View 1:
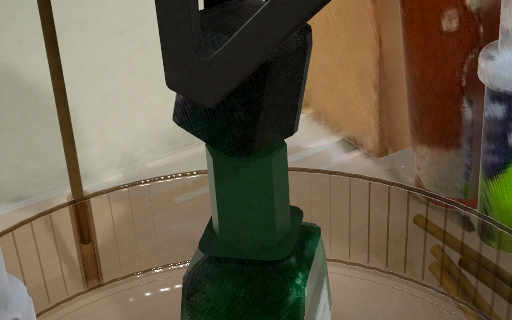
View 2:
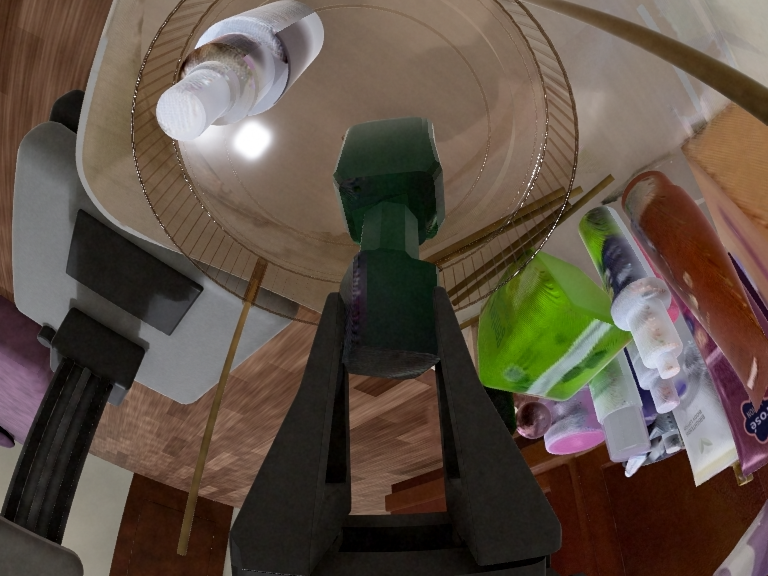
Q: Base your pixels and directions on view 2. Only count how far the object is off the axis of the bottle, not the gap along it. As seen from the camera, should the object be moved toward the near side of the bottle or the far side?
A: far

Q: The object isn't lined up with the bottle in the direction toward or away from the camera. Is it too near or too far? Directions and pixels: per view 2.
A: Too near

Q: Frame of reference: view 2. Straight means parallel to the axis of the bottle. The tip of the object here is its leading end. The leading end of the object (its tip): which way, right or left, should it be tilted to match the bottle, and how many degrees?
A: Right, 2°

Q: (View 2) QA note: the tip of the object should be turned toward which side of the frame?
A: Right

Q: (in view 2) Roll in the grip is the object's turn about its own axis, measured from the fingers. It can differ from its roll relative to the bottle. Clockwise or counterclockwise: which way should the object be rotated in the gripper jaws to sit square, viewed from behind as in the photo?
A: Counterclockwise

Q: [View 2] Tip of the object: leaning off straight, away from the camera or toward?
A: Toward

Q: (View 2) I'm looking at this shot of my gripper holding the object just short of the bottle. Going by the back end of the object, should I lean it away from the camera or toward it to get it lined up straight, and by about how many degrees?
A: Toward the camera, 12°
